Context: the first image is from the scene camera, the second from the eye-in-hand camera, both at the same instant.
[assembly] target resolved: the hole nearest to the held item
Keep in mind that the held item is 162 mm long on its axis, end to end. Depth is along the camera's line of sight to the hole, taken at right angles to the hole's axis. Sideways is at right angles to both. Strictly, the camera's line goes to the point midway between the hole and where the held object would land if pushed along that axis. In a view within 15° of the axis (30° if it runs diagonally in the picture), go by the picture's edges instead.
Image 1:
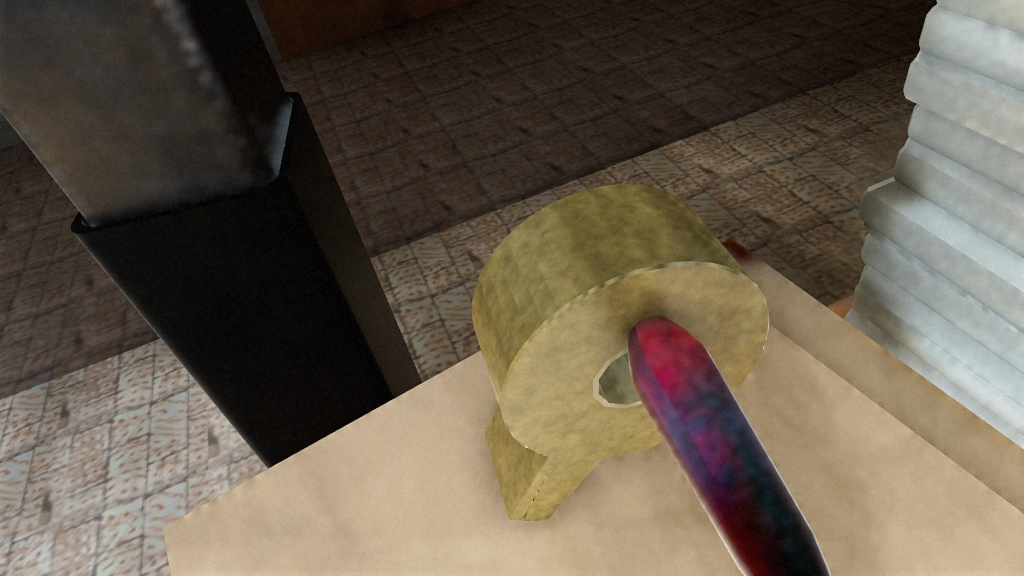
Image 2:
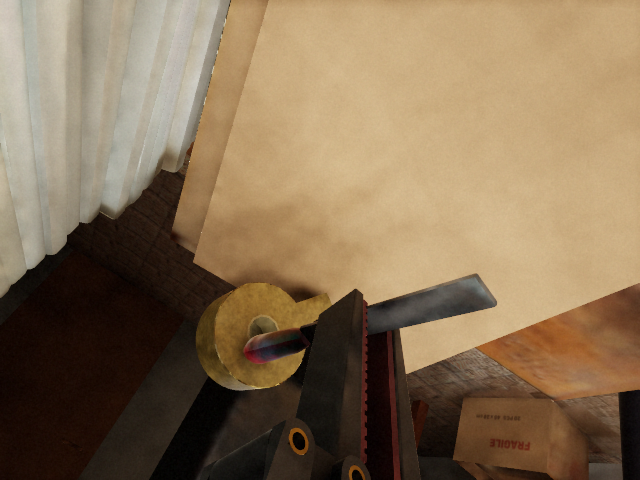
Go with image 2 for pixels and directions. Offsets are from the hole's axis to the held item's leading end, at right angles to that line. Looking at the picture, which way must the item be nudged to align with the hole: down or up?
Up

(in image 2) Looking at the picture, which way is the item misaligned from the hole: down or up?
Down

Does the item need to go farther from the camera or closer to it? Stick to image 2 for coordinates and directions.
Farther from the camera, by 12.6 mm.

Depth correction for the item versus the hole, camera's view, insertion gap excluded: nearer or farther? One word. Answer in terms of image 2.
farther
